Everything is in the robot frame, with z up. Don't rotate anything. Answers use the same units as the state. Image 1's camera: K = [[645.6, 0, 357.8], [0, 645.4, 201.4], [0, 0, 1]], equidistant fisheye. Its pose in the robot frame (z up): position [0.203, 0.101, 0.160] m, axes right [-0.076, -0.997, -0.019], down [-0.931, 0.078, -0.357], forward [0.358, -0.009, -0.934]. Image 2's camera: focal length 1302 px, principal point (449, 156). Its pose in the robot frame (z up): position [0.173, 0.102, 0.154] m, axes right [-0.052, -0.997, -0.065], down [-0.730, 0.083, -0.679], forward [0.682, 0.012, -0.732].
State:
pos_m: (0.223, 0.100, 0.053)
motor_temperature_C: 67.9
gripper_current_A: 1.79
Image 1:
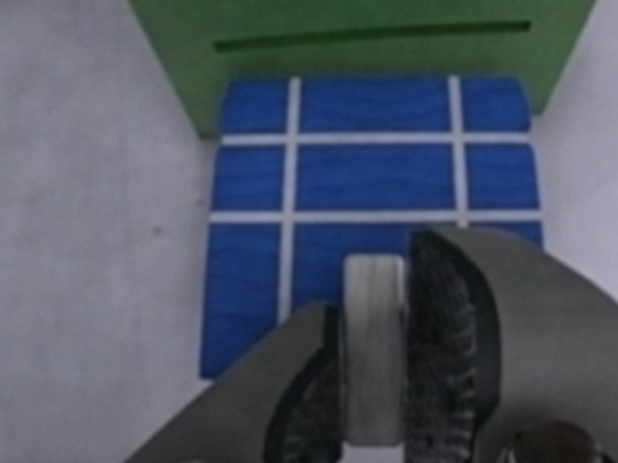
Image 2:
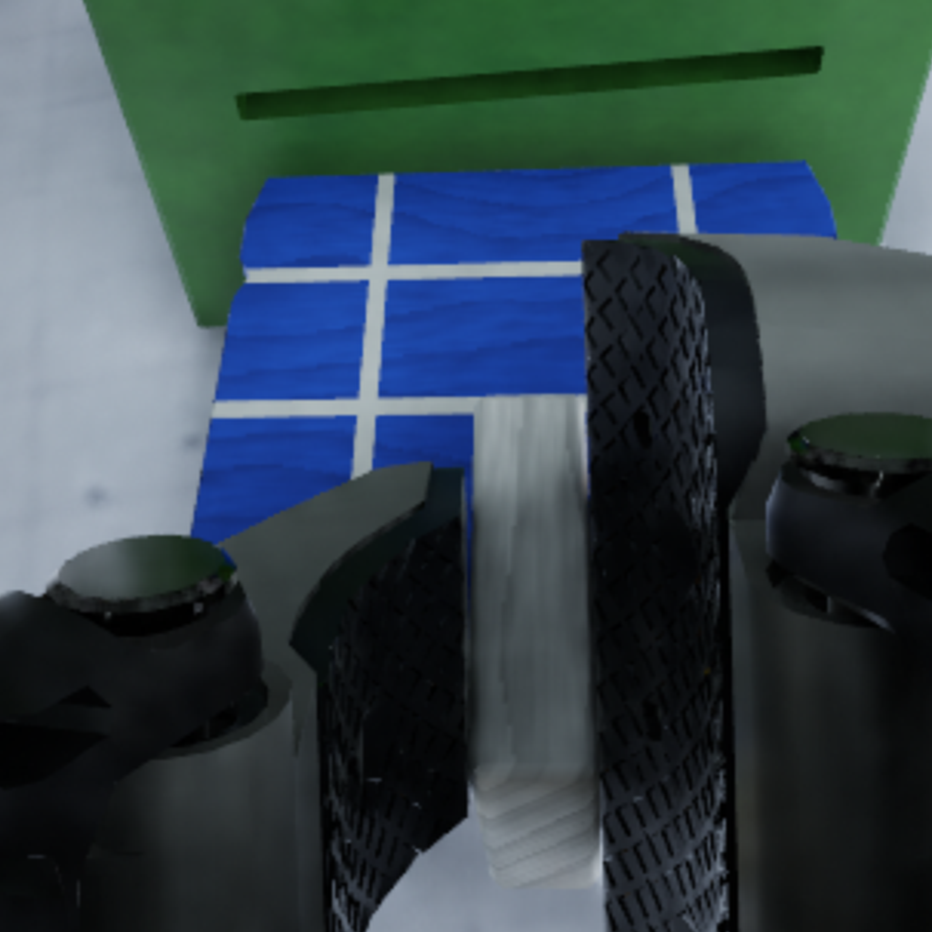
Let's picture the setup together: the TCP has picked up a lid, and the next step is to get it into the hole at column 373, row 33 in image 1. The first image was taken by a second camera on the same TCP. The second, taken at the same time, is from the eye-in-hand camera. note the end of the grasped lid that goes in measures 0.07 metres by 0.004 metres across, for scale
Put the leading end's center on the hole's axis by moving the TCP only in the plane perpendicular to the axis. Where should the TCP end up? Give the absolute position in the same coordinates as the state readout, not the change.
(0.223, 0.100, 0.064)
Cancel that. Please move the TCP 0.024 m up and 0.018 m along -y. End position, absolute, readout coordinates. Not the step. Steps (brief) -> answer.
Now at (0.223, 0.100, 0.053)
Move by (0.000, -0.018, 0.024)
x: 0.223 + 0.000 = 0.223
y: 0.100 - 0.018 = 0.082
z: 0.053 + 0.024 = 0.077
Answer: (0.223, 0.082, 0.077)
